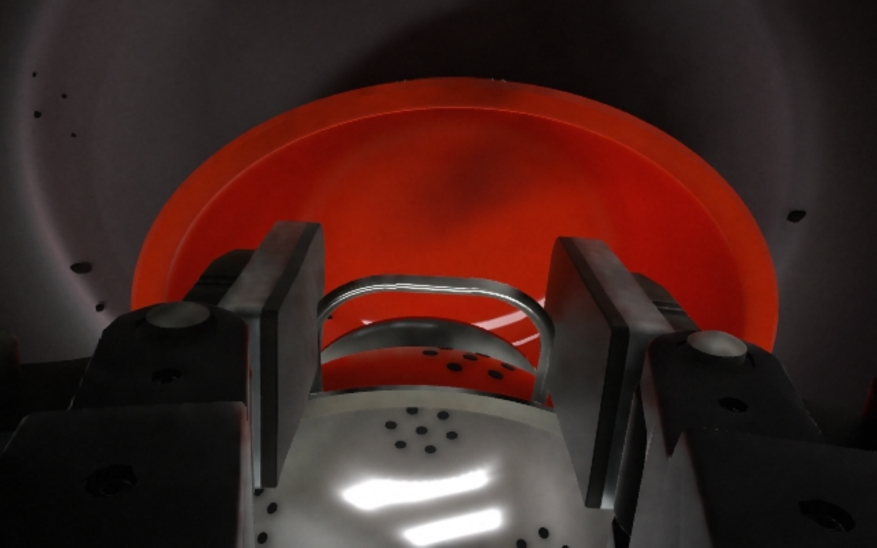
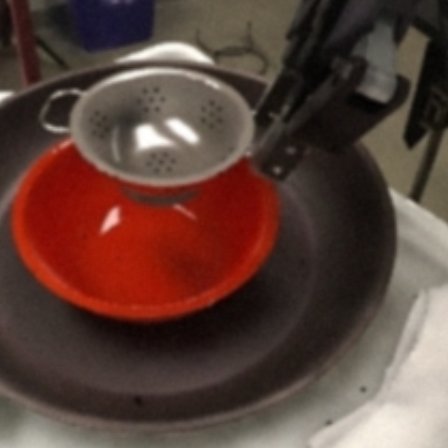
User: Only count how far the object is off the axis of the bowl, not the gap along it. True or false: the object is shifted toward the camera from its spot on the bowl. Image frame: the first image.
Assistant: True
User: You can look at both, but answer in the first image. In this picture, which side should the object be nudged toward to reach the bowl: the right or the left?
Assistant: It should be nudged toward the right.
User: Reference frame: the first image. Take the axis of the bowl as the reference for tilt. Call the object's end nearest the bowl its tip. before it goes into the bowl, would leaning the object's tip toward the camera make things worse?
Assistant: no
